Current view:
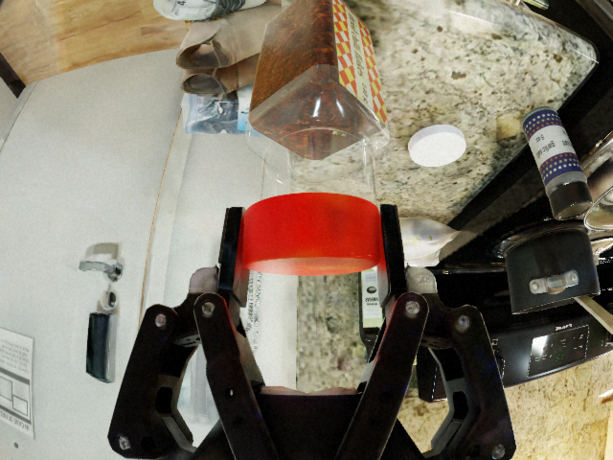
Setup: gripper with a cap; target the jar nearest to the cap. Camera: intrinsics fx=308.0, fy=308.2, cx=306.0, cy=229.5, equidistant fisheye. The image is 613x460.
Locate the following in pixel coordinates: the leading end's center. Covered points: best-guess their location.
[311, 215]

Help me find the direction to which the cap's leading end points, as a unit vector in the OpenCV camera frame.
[0.00, -0.97, 0.26]

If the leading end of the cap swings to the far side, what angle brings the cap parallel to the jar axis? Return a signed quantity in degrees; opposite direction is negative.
6

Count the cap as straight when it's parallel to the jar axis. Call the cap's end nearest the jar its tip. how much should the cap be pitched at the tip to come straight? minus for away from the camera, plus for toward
-6°

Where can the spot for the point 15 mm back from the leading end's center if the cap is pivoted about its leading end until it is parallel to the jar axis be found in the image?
[311, 250]

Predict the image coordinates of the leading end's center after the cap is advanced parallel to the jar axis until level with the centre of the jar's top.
[311, 203]

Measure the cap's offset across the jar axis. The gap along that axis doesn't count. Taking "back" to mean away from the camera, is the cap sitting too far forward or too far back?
too far forward

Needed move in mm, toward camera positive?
-2.3 mm

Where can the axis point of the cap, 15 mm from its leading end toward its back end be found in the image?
[311, 251]

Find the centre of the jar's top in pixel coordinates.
[318, 206]

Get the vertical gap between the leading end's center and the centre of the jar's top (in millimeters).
5.6

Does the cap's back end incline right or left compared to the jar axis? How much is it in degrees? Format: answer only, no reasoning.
0°
